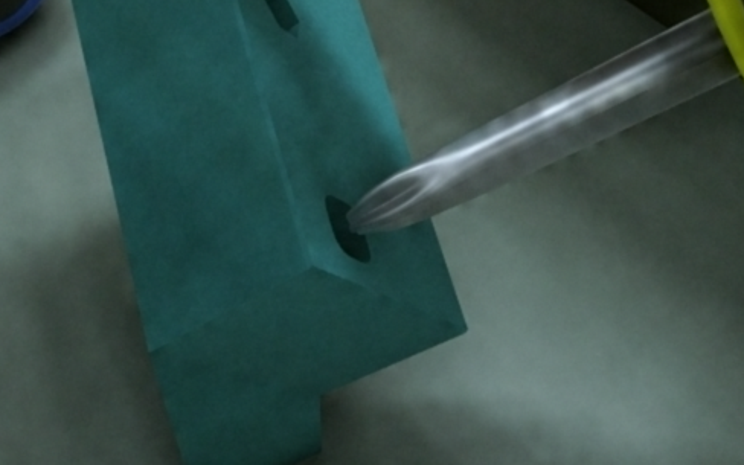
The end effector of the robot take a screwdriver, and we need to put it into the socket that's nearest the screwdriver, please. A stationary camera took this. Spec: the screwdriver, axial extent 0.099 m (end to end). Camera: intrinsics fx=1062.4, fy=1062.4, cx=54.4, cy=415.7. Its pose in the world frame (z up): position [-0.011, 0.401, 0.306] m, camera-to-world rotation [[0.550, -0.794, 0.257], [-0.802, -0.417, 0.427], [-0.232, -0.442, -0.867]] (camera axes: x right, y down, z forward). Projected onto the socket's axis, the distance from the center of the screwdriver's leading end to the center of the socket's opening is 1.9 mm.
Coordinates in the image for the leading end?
[352, 224]
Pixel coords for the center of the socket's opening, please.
[347, 229]
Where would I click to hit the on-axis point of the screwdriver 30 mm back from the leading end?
[649, 76]
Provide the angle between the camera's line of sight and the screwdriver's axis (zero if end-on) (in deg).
66°
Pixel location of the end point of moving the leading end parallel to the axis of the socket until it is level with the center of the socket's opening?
[337, 232]
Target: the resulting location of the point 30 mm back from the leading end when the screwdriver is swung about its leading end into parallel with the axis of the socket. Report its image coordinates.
[647, 65]
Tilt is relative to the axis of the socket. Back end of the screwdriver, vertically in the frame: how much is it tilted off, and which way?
2°, down
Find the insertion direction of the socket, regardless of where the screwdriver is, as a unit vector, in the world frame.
[-0.50, 0.67, -0.55]
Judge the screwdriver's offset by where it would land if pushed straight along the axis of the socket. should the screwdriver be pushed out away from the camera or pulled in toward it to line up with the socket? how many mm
pushed out away from the camera, 3.0 mm
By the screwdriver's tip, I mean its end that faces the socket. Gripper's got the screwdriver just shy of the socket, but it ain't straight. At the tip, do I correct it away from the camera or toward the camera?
Toward
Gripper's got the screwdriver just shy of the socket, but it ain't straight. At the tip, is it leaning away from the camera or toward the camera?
Away
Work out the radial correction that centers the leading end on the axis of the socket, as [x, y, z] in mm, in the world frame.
[2.2, -0.1, -2.1]
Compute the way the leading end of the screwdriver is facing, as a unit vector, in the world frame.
[-0.45, 0.70, -0.56]
